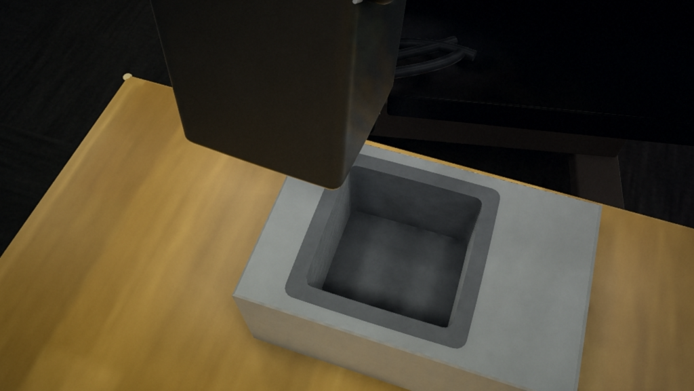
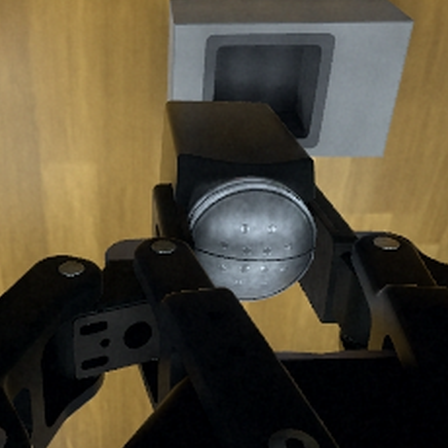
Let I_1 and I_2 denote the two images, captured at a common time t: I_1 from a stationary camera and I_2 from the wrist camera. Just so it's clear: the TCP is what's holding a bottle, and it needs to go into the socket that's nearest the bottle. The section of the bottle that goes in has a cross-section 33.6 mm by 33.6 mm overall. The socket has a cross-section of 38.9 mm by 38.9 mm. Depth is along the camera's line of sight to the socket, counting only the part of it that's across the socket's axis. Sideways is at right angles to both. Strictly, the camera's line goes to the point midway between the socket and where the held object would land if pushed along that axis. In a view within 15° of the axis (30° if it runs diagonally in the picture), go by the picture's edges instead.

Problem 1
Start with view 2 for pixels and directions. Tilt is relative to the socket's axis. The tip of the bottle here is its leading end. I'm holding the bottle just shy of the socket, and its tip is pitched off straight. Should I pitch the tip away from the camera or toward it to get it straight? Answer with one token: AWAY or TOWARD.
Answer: TOWARD
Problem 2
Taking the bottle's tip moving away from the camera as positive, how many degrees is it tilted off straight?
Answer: 6°
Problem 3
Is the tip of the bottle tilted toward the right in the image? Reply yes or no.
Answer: no
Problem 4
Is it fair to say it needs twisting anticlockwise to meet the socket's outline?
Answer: Yes
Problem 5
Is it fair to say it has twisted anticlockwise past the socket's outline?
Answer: No
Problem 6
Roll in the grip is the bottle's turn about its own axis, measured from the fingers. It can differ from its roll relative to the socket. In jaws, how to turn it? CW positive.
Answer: -2°
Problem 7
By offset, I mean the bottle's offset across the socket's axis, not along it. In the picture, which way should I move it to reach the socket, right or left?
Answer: right
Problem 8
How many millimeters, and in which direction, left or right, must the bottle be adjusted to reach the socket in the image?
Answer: 23 mm, right
